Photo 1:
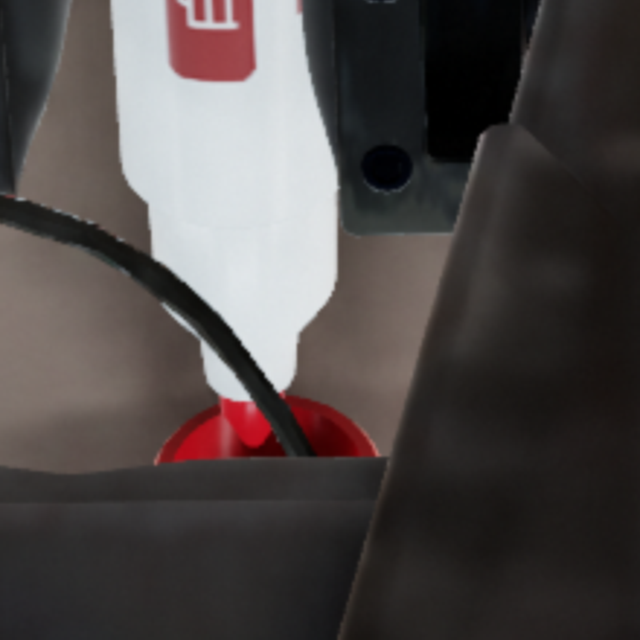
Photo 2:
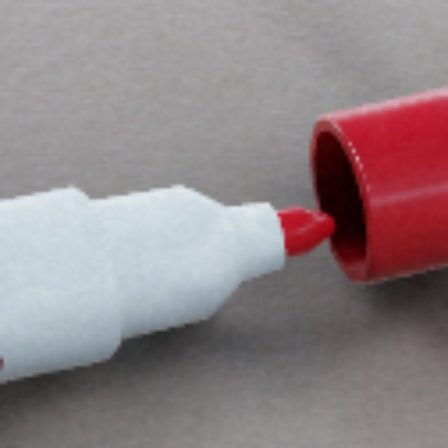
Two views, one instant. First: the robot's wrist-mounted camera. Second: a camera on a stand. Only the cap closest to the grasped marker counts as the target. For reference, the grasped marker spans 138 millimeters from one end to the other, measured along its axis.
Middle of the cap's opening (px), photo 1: (266, 471)
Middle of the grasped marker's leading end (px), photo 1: (253, 438)
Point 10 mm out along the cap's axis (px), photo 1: (262, 353)
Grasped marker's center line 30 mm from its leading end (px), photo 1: (236, 81)
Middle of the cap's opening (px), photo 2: (340, 200)
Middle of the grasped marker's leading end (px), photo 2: (331, 224)
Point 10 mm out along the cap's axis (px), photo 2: (241, 223)
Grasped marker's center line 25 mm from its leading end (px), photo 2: (83, 275)
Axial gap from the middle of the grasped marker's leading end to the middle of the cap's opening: 1.4 mm
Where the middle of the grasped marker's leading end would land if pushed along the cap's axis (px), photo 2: (345, 221)
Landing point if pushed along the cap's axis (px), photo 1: (254, 454)
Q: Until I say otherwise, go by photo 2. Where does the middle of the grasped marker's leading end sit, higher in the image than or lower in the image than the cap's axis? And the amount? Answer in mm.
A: Lower, 2.0 mm
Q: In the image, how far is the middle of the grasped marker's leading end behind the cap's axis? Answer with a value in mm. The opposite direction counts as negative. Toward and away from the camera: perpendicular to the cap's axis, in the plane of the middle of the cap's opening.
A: -0.1
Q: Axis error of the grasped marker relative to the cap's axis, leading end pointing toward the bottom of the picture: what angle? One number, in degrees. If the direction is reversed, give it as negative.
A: 1.3
